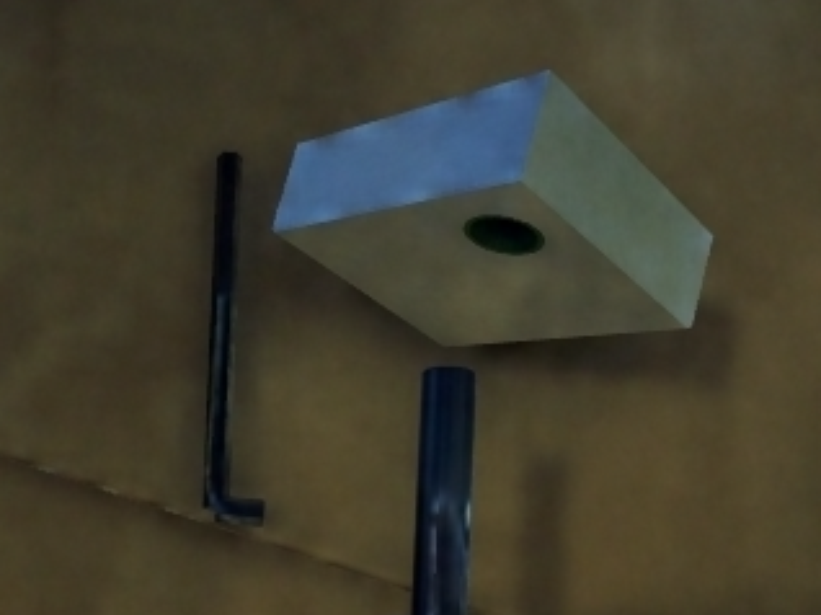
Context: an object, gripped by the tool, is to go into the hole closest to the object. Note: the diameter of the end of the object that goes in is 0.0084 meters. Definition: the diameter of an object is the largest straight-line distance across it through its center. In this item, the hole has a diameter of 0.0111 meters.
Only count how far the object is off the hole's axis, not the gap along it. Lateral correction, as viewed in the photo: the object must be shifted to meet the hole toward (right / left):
Right

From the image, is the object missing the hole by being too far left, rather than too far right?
Yes

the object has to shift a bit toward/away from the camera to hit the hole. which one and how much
away, 1.4 mm

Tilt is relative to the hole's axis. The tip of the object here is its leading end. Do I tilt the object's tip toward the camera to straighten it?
No.

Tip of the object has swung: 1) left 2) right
1
